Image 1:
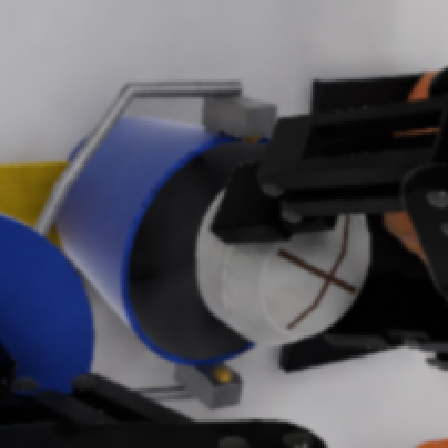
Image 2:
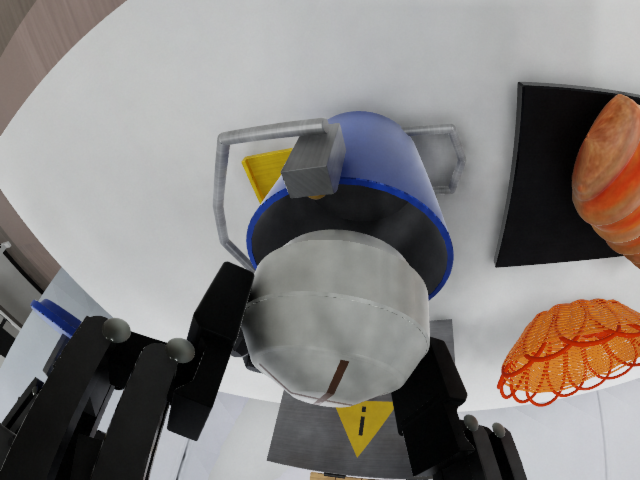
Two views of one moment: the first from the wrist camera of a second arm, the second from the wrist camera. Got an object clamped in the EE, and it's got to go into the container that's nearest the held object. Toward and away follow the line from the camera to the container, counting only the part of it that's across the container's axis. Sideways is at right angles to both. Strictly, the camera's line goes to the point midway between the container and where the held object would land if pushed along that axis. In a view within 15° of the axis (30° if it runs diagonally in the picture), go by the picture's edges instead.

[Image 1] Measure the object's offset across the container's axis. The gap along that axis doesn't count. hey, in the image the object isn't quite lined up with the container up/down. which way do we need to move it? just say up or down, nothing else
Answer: down

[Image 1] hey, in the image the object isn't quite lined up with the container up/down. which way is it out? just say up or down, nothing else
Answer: up
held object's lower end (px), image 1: (253,236)
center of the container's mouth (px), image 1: (227,253)
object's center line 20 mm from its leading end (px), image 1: (296,259)
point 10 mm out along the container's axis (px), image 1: (247,264)
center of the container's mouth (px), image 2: (347,267)
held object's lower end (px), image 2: (343,276)
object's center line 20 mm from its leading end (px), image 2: (332,343)
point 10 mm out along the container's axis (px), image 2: (343,293)
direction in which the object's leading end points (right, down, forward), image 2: [0.17, -0.72, 0.67]
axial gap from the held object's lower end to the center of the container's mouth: 0.010 m
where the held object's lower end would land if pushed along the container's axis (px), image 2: (347,250)
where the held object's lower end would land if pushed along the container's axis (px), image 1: (234,226)
